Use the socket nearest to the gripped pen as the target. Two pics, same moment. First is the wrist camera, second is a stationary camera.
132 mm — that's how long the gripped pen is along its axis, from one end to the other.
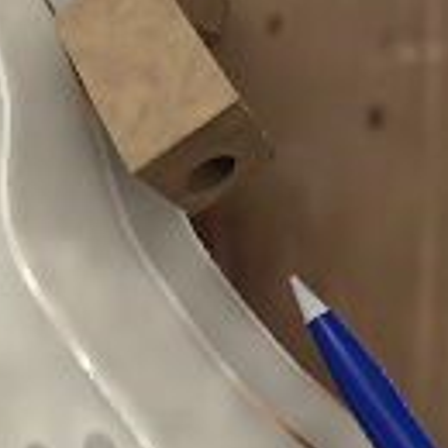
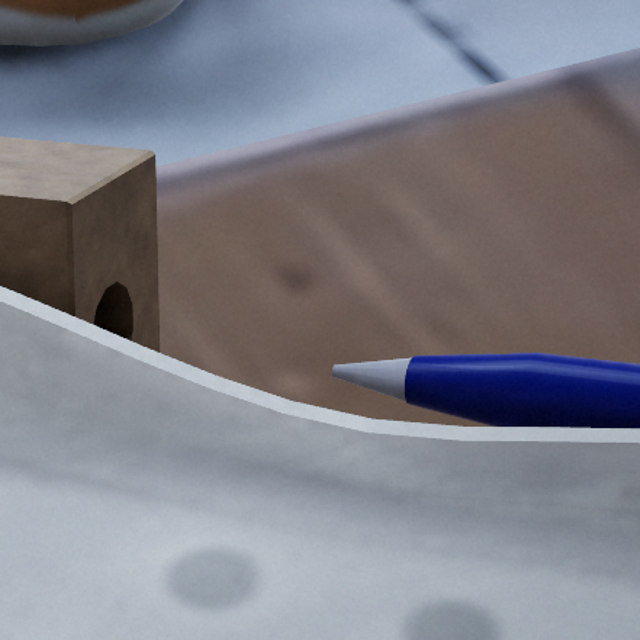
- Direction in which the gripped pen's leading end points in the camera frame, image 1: [-0.54, -0.78, 0.31]
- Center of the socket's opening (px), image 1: [210, 174]
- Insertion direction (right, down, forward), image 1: [-0.54, -0.79, 0.30]
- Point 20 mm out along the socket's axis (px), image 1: [269, 270]
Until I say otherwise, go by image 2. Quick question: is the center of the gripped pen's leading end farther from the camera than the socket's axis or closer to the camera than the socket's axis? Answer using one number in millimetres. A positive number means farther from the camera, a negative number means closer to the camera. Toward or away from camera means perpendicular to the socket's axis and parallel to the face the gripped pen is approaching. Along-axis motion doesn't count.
2.8
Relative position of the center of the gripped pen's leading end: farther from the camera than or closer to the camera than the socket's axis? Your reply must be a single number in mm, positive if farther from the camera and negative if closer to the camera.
2.8
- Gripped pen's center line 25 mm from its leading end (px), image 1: [377, 407]
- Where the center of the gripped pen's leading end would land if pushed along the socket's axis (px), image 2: [122, 345]
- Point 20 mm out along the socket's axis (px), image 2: [300, 354]
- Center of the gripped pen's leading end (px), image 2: [333, 371]
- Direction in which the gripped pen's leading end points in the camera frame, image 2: [-0.89, -0.11, 0.44]
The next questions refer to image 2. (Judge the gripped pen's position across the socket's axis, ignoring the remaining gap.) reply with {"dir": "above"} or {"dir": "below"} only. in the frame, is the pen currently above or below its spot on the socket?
{"dir": "below"}
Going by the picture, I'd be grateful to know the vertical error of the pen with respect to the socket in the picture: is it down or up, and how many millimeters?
Down, 1.2 mm
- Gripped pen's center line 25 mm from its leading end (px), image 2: [585, 400]
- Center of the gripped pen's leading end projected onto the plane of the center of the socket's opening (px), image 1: [224, 171]
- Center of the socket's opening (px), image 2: [112, 331]
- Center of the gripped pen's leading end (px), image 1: [292, 277]
